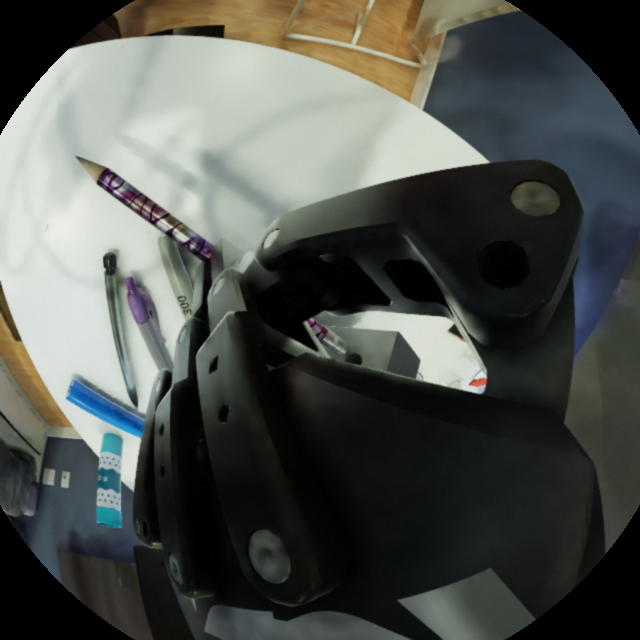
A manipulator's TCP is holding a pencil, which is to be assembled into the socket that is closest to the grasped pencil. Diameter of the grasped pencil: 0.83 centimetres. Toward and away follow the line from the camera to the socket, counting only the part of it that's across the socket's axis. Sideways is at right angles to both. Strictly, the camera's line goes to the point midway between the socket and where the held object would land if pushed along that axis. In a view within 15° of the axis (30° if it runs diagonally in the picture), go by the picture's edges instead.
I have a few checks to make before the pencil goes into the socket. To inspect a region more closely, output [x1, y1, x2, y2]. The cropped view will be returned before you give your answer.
[290, 320, 390, 420]
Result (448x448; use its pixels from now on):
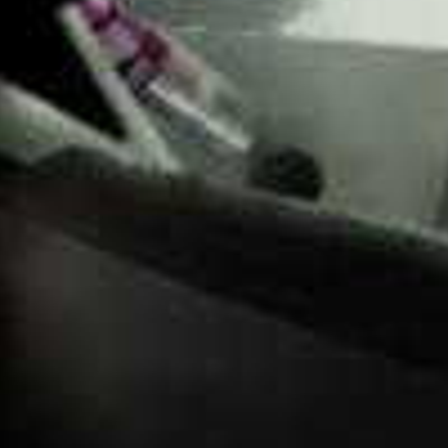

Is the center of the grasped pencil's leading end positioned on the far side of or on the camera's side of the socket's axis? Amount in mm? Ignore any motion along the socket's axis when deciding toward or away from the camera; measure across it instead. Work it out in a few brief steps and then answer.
Leading end at (240, 130), socket at (280, 191)
Gap along the axis ≈ 3.3 mm
Pushed straight in, it lands at (253, 141)
Its miss has a component of 52.0 px away from the camera
Scale that way ≈ 6.14 px/mm
Offset = 52.0 / 6.14 = 8.5 mm
So: Far side, 8.5 mm

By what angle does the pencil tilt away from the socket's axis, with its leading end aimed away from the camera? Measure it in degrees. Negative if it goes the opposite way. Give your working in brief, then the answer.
If it were straight, the pencil would be seen about 41° from end-on
It's seen about 48° from end-on
Its tail end leans 48 - 41 = 7° away from the camera, so its leading end points towards the camera
So: -7

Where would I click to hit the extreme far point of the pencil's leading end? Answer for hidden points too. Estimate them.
(223, 118)

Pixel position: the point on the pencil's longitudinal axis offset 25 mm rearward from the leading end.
(106, 37)

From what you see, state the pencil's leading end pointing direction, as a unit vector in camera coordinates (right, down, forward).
[0.66, 0.49, 0.56]

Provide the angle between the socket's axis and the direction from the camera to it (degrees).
37°
